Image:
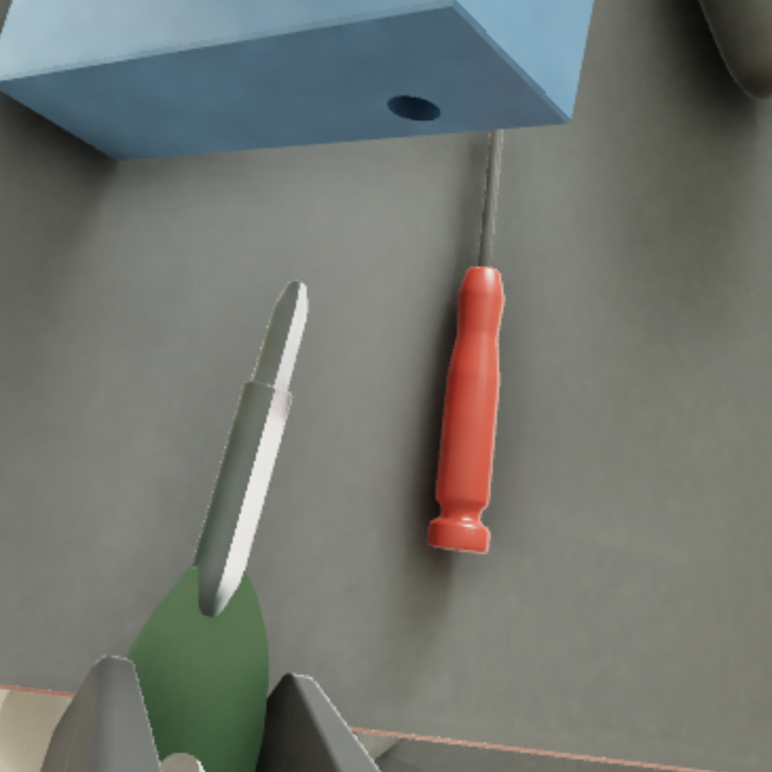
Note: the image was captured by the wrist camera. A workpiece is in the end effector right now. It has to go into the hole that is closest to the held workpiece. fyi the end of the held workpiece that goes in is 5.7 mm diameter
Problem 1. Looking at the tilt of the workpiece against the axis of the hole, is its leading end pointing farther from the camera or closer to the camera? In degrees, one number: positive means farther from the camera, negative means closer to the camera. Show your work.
Leading end at (298, 282)
50 mm back along its center line: (172, 726)
If it were straight, that would be at (185, 735)
The difference has a component of 3.9 px farther from the camera
At about 1.22 px/mm, that's 3.9 / 1.22 = 3.2 mm
Its tail end leans asin(3.2 / 50) = 4° that way, so its leading end points closer to the camera
=> -4
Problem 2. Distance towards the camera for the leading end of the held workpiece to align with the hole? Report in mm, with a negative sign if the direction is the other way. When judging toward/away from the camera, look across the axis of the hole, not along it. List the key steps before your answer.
Leading end at (298, 282), hole at (413, 108)
Gap along the axis ≈ 23.6 mm
Pushed straight in, it lands at (344, 98)
Its miss has a component of 5.6 px farther from the camera
Scale that way ≈ 3.51 px/mm
Offset = 5.6 / 3.51 = 1.6 mm
=> 1.6
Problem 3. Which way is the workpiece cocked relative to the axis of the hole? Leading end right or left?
Right
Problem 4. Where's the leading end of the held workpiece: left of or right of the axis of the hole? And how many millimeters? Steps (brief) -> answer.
Leading end at (298, 282), hole at (413, 108)
Gap along the axis ≈ 23.6 mm
Pushed straight in, it lands at (344, 98)
Its miss has a component of 70.2 px left
Scale that way ≈ 8.4 px/mm
Offset = 70.2 / 8.4 = 8.4 mm
=> Left, 8.4 mm
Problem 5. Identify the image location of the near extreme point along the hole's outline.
(417, 97)
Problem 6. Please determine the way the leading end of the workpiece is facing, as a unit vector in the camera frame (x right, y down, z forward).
[0.28, -0.94, 0.20]
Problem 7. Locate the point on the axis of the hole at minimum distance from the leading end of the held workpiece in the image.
(370, 295)
